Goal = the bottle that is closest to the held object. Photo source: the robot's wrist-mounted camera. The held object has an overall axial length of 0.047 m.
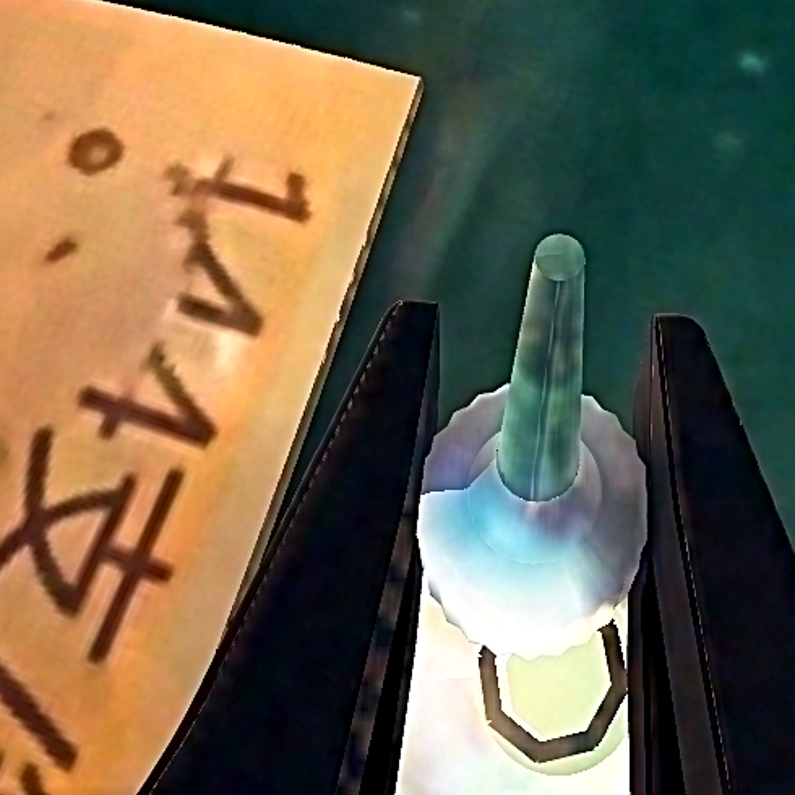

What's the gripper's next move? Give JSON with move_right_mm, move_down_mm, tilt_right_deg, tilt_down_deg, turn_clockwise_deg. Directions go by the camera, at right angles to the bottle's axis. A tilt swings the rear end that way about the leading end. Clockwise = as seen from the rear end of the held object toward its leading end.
{"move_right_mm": 0.8, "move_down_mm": 8.2, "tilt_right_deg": -6, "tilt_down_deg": 7, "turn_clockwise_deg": 0}
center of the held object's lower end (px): (529, 535)
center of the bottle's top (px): (552, 672)
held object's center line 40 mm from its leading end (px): (551, 317)
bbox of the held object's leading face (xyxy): [419, 423, 639, 661]
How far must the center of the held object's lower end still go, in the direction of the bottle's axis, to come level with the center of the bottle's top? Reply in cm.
Hard to tell from nearly end-on: about 1.10 to 2.30 cm. A look from the side would settle it.
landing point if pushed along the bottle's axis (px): (544, 558)
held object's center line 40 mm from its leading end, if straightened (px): (455, 415)
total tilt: 9°
